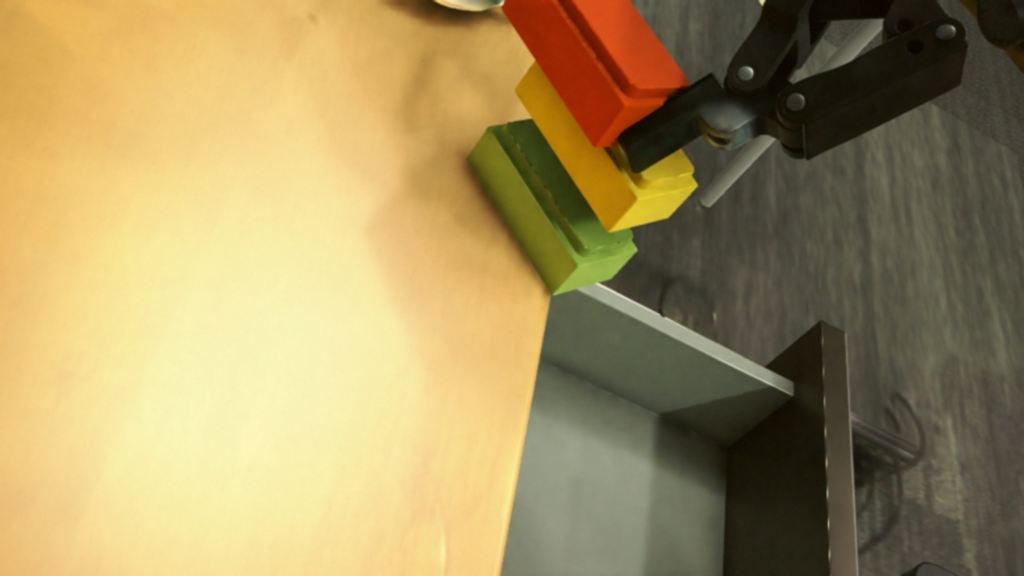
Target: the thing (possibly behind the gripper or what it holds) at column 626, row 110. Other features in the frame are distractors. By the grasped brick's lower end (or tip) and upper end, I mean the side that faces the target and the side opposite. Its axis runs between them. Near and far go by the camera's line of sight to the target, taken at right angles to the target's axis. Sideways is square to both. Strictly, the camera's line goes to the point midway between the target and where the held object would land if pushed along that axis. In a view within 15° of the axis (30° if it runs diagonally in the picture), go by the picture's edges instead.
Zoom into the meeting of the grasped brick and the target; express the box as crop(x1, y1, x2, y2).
crop(220, 0, 670, 450)
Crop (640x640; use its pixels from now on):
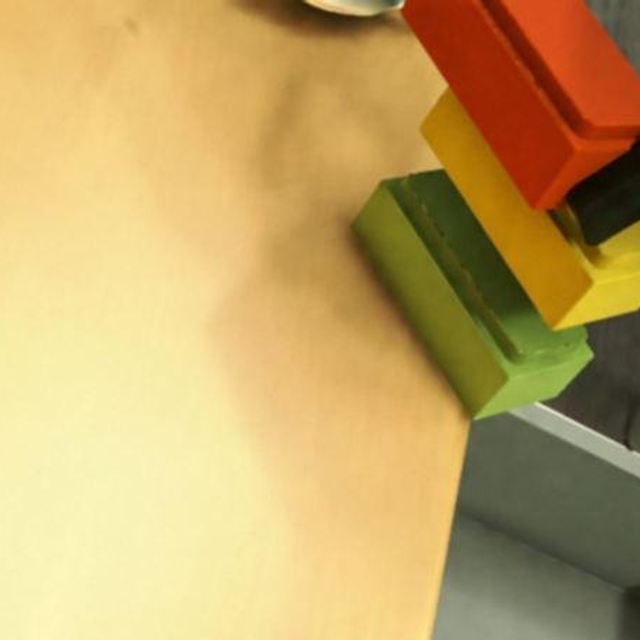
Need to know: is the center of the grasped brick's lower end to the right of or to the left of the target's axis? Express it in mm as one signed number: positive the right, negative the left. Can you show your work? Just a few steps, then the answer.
Lower end at (513, 107), target at (578, 156)
Gap along the axis ≈ 5.9 mm
Pushed straight on, it lands at (500, 124)
Its miss has a component of 81.2 px to the left
Scale that way ≈ 4.22 px/mm
Offset = 81.2 / 4.22 = 19.2 mm
=> -19.2
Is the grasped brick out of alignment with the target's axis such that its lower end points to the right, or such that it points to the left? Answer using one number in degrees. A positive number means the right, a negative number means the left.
3
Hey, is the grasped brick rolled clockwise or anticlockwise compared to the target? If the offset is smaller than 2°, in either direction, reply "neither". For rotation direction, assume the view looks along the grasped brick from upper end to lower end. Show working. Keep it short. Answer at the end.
Across its lower end, its midline runs from (448, 12) to (582, 208)
Matched to the target, that would run from (440, 12) to (590, 207)
So it's rolled about 5° clockwise
=> clockwise
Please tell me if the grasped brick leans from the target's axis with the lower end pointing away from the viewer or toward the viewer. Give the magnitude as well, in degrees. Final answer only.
toward, 2°
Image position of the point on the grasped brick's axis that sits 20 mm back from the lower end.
(556, 43)
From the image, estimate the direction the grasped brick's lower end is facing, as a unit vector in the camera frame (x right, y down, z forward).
[-0.45, 0.61, 0.66]
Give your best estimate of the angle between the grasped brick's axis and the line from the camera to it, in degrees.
59°
